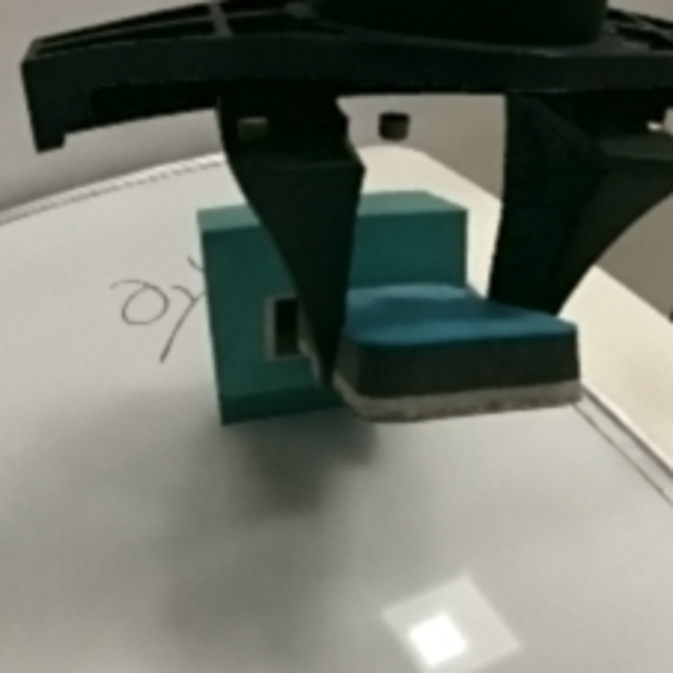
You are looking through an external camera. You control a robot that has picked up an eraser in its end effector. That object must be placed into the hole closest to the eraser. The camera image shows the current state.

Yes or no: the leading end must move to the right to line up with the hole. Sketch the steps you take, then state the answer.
Leading end at (369, 313), hole at (353, 319)
Gap along the axis ≈ 2.7 mm
Pushed straight in, it lands at (367, 311)
Its miss has a component of 14.2 px to the right
Scale that way ≈ 2.95 px/mm
Offset = 14.2 / 2.95 = 4.8 mm
Answer: no
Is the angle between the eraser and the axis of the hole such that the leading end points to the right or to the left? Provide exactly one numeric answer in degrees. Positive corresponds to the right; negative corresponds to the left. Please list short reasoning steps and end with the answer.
Leading end at (369, 313)
50 mm back along its center line: (409, 333)
If it were straight, that would be at (411, 361)
The difference has a component of 0.6 px to the left
At about 3.54 px/mm, that's 0.6 / 3.54 = 0.2 mm
Its rear end leans asin(0.2 / 50) = 0° that way
Answer: 0
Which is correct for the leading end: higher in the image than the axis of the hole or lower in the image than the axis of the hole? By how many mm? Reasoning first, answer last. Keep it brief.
Leading end at (369, 313), hole at (353, 319)
Gap along the axis ≈ 2.7 mm
Pushed straight in, it lands at (367, 311)
Its miss has a component of 6.2 px toward the top of the picture
Scale that way ≈ 2.79 px/mm
Offset = 6.2 / 2.79 = 2.2 mm
Answer: 2.2 mm higher
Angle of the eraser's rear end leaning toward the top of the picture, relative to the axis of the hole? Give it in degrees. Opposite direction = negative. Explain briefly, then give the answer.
Leading end at (369, 313)
50 mm back along its center line: (409, 333)
If it were straight, that would be at (411, 361)
The difference has a component of 26.9 px toward the top of the picture
At about 3.37 px/mm, that's 26.9 / 3.37 = 8.0 mm
Its rear end leans asin(8.0 / 50) = 9° that way, so its leading end points toward the bottom of the picture
Answer: 9
